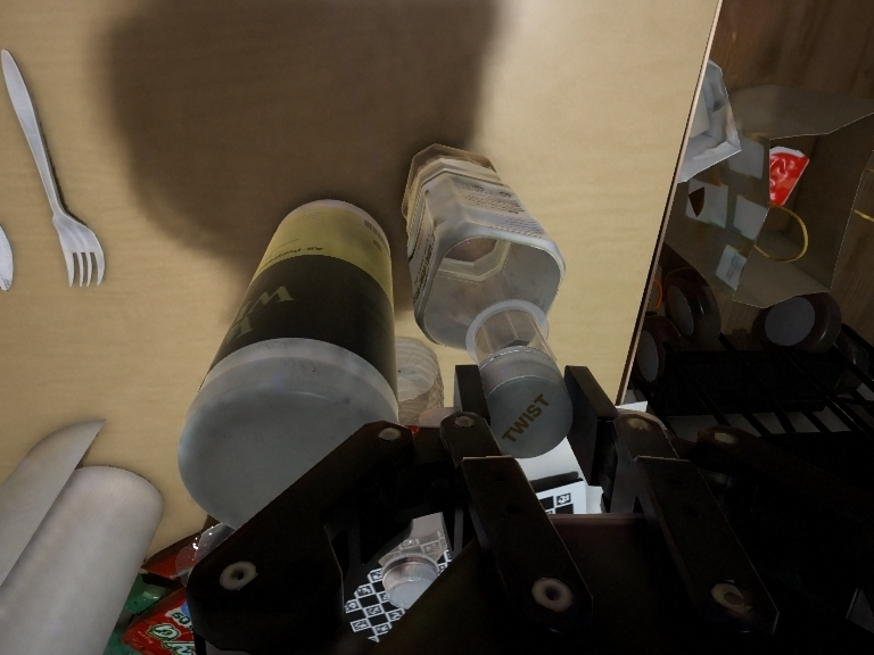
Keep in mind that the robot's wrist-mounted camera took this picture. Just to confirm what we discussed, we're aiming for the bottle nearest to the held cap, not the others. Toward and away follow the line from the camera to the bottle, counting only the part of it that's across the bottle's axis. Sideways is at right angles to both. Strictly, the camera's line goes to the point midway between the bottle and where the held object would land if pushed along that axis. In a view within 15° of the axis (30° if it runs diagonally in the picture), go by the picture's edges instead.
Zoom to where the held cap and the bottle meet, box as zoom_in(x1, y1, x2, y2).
zoom_in(430, 310, 620, 500)
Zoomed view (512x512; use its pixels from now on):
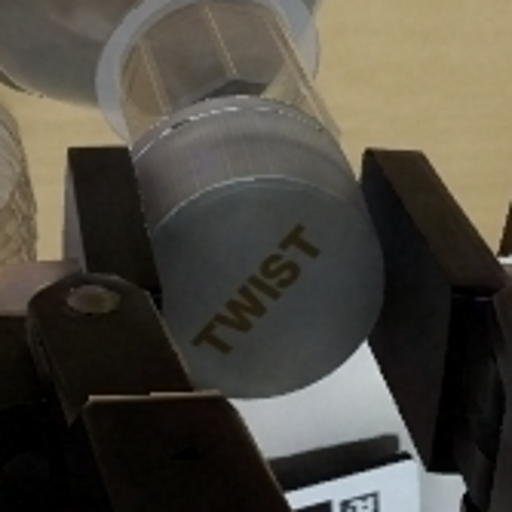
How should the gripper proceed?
Tilt the held cap's back end 13° away from the camera, pivoting on its leading end. Shift the held cap 3.9 mm right and 2.9 mm towards the camera. Then slide it straight on.
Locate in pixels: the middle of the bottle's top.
(241, 153)
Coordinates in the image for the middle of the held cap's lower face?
(229, 208)
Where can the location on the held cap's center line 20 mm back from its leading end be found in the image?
(257, 285)
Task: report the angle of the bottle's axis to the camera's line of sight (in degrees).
39°
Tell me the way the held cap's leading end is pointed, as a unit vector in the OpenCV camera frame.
[-0.02, -0.33, 0.94]
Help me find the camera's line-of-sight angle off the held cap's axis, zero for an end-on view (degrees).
28°
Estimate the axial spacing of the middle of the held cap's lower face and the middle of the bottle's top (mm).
5.9 mm
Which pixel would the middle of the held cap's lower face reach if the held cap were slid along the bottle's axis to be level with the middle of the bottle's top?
(219, 180)
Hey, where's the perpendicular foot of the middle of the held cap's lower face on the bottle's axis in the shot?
(252, 180)
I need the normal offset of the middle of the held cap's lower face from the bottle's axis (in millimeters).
4.9 mm
